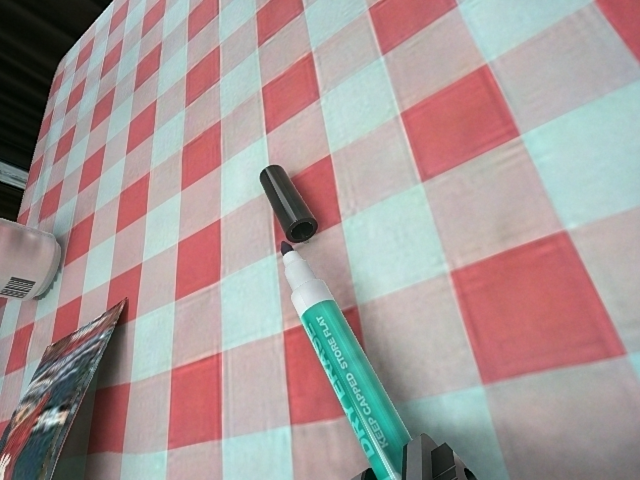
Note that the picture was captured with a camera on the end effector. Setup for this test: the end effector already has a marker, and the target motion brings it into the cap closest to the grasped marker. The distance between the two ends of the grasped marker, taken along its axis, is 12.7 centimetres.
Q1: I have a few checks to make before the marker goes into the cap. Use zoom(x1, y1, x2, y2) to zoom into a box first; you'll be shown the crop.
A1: zoom(200, 160, 350, 310)
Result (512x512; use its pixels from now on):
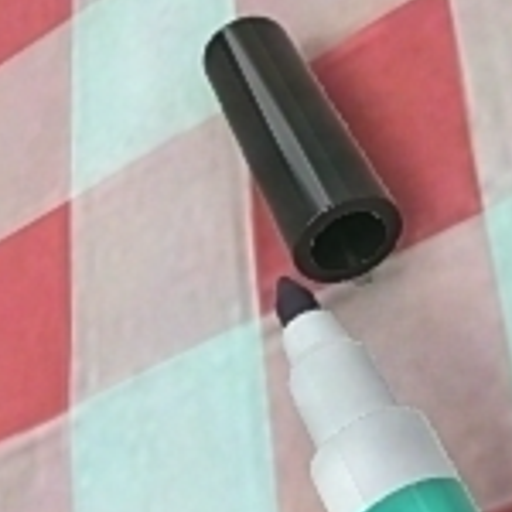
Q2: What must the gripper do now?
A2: Tilt the marker's tail end 4 deg towards the camera, pivoting on its leading end. Move the marker 10 mm right and 14 mm away from the camera. Then slide it straight in.
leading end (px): [282, 278]
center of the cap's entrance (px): [349, 242]
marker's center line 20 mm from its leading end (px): [346, 403]
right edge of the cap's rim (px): [384, 224]
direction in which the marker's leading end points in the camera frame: [-0.43, -0.72, 0.54]
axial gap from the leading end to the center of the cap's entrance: 12 mm
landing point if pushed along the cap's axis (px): [251, 216]
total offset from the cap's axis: 17 mm
